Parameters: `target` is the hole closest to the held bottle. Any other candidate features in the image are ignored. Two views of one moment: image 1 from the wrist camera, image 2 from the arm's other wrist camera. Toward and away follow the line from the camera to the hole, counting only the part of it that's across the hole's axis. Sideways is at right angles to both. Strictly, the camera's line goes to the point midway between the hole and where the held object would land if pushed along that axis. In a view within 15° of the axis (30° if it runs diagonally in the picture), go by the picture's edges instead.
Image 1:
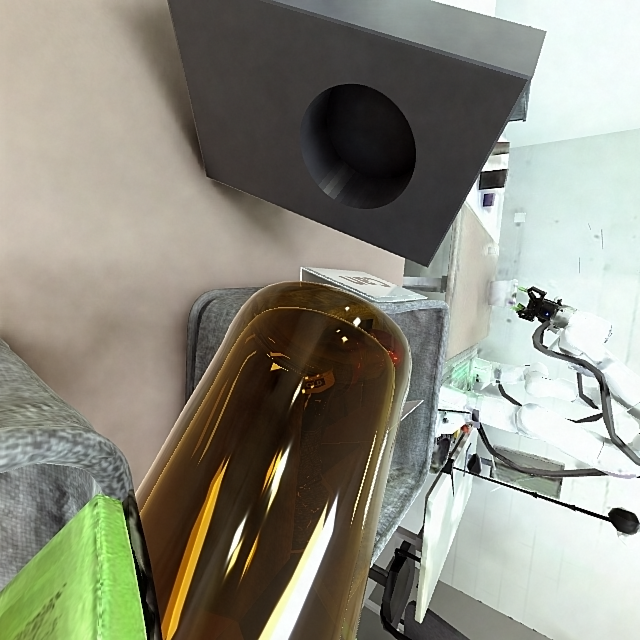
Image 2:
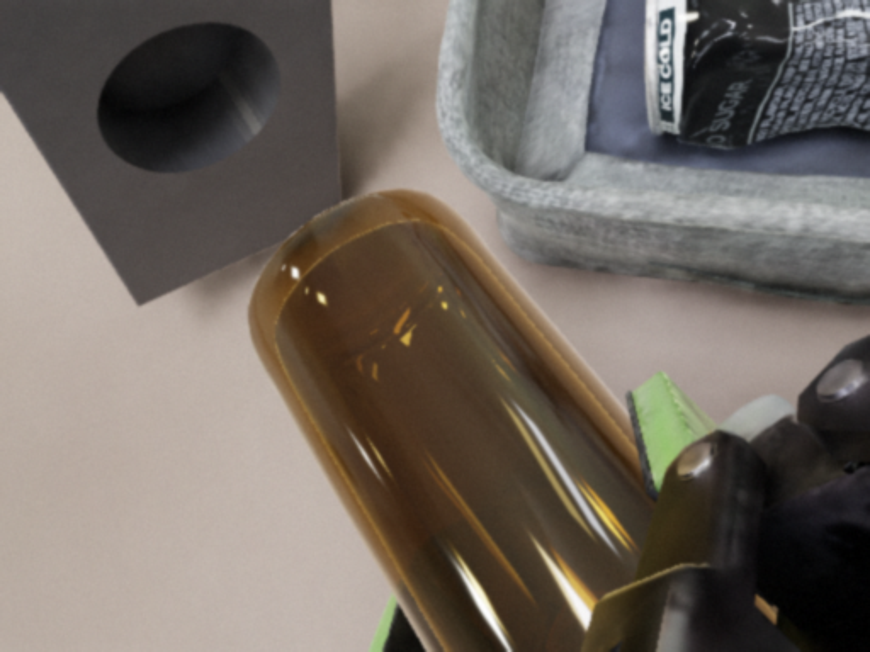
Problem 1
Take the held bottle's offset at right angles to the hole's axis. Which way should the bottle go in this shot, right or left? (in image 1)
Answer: It should go left.

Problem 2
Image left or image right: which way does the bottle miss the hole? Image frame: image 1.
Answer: Image right

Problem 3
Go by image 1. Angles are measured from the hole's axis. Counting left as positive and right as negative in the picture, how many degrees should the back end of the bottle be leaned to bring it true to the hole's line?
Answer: 7°

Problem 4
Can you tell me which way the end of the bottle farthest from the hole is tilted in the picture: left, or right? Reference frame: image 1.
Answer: Right
